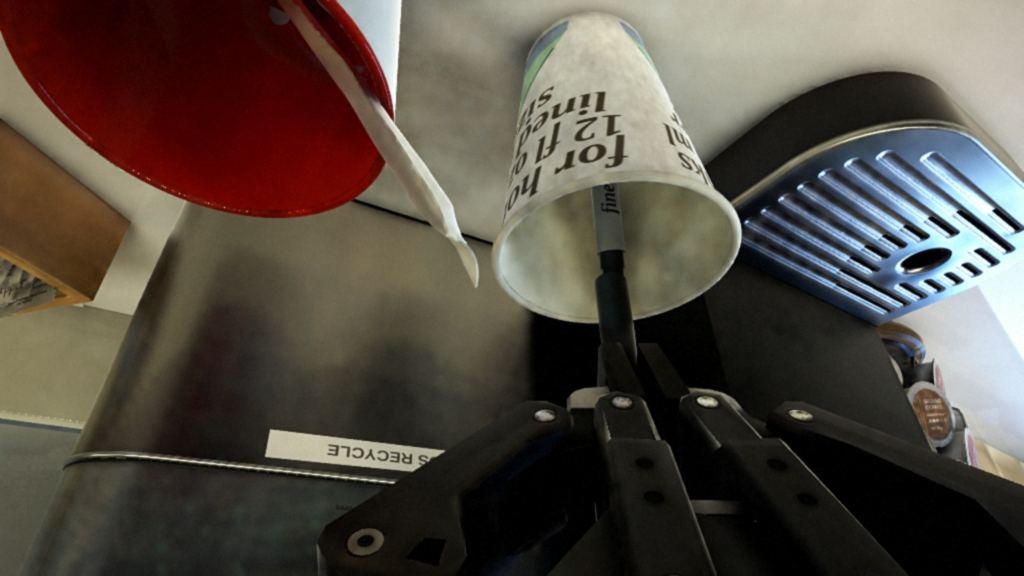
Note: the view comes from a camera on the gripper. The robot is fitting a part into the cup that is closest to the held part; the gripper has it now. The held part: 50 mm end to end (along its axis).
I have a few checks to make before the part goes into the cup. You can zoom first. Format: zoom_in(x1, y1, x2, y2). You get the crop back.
zoom_in(440, 60, 900, 520)
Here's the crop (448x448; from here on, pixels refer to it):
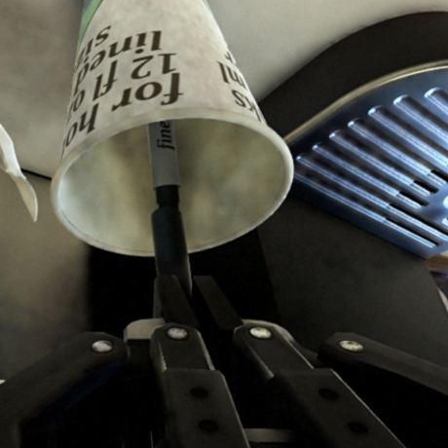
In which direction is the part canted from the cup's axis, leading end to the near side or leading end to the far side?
far side
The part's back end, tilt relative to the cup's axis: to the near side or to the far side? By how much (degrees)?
8° to the near side
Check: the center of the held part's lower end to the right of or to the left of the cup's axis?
left
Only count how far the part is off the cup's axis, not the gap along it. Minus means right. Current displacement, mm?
1.8 mm
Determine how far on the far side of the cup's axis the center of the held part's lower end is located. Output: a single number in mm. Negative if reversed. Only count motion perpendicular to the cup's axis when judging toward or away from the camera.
5.7
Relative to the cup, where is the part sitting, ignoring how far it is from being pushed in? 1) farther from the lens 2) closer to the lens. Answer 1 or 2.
1
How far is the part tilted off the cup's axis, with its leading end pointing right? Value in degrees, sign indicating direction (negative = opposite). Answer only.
0
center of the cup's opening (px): x=168, y=199
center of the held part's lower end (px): x=166, y=217
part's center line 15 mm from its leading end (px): x=170, y=247
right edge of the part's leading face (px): x=182, y=214
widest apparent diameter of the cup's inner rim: 228 px
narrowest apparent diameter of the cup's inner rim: 131 px
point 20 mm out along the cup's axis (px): x=175, y=244
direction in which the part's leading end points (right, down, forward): [0.02, -0.75, 0.66]
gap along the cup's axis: 4.1 mm
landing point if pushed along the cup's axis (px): x=164, y=208
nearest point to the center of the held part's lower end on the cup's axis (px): x=169, y=208
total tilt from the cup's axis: 8°
